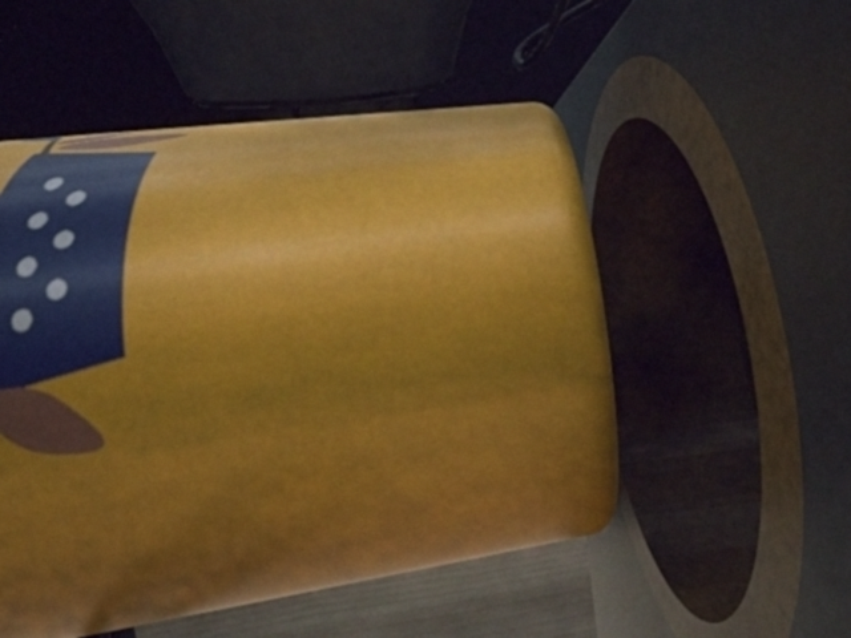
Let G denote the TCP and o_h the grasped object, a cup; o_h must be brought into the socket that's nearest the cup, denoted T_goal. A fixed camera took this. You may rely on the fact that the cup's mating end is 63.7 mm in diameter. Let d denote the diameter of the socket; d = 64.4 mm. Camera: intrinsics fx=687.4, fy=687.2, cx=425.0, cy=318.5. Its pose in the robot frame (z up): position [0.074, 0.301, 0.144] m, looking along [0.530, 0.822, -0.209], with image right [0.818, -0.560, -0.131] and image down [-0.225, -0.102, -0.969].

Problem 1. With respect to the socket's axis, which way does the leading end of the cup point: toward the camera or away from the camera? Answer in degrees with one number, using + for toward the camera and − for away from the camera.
5

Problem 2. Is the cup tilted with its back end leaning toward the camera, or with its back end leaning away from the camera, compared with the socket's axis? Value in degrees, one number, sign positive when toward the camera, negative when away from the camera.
-5

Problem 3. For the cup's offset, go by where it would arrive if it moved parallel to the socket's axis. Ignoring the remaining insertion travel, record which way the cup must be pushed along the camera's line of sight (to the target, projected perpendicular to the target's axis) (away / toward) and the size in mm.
Toward, 4.1 mm

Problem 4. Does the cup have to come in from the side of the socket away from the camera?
Yes

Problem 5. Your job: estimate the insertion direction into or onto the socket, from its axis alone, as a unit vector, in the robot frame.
[0.82, -0.57, 0.00]

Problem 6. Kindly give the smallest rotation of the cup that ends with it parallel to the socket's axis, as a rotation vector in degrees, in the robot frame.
[1, 1, 5]

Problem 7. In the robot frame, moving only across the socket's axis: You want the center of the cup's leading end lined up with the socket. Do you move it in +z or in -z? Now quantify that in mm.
-z, 6.6 mm

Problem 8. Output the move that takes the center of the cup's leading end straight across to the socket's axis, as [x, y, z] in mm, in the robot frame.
[-3.4, -5.0, -6.6]
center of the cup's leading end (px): (579, 314)
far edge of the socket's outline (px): (597, 362)
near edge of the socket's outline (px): (752, 366)
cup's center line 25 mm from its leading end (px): (406, 338)
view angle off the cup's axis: 84°
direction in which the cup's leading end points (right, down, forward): [0.98, -0.14, -0.12]
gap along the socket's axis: 7.5 mm
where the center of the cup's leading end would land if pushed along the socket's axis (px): (632, 307)
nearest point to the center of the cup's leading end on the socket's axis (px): (592, 370)
